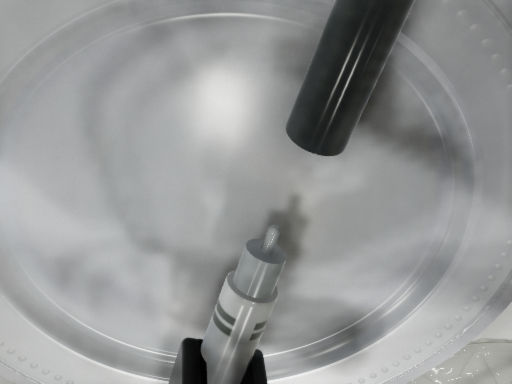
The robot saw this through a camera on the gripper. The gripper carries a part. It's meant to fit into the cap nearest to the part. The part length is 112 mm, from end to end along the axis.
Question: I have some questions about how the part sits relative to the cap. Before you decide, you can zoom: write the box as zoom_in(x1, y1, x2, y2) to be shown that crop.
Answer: zoom_in(200, 100, 480, 380)
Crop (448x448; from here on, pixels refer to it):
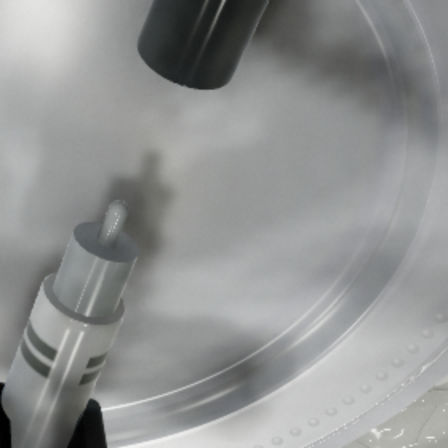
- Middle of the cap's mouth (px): (185, 57)
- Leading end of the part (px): (121, 201)
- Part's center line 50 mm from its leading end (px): (31, 429)
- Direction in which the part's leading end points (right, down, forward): [0.31, -0.86, -0.41]
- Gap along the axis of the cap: 25.6 mm
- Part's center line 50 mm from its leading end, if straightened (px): (45, 378)
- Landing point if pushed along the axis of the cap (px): (175, 76)

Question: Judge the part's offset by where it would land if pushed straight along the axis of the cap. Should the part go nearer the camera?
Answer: No

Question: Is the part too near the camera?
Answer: Yes

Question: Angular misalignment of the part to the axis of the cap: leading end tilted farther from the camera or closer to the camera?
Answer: Farther

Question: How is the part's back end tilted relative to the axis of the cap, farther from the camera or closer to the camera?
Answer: Closer
